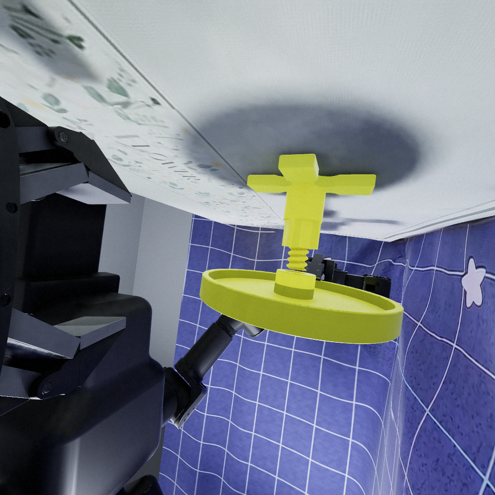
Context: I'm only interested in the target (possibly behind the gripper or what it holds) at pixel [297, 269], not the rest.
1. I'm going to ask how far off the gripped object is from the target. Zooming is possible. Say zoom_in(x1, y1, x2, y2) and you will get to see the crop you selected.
zoom_in(230, 230, 330, 330)
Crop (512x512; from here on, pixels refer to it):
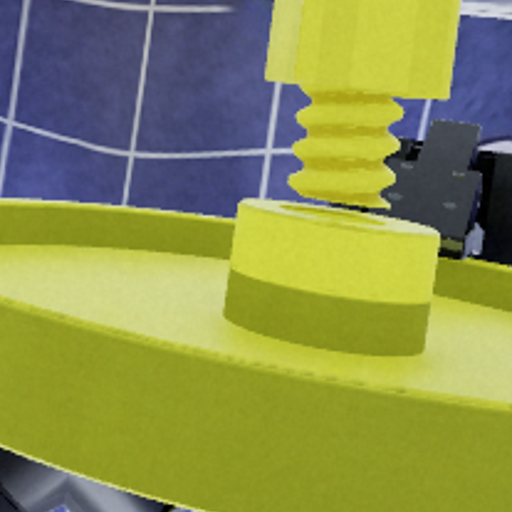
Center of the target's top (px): [342, 200]
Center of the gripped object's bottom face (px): [338, 215]
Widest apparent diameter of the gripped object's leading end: 204 px
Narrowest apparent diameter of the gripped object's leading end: 15 px
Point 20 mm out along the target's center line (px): [331, 293]
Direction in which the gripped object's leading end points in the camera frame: [0.14, -0.99, 0.00]
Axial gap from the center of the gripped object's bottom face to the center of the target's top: 2.8 mm
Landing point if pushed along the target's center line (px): [339, 202]

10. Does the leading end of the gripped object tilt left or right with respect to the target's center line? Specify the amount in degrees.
1° right
